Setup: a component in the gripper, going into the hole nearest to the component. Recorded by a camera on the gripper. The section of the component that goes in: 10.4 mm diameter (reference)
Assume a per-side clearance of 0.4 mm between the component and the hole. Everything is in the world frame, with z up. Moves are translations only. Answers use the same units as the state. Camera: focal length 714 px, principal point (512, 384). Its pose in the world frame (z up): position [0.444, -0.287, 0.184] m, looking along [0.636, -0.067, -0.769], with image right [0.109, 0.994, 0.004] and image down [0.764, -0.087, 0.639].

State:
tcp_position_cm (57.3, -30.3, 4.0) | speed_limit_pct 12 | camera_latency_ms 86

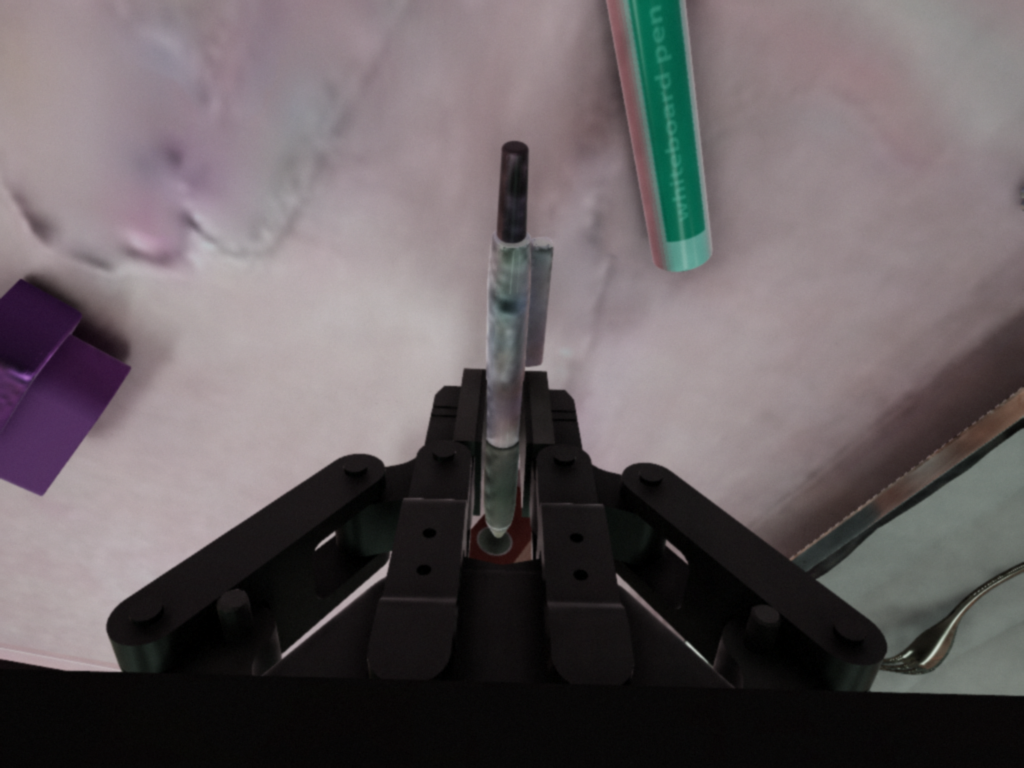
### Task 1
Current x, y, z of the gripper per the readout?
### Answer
(57.3, -30.3, 4.0)
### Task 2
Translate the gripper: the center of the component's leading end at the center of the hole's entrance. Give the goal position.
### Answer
(57.7, -30.5, 3.9)
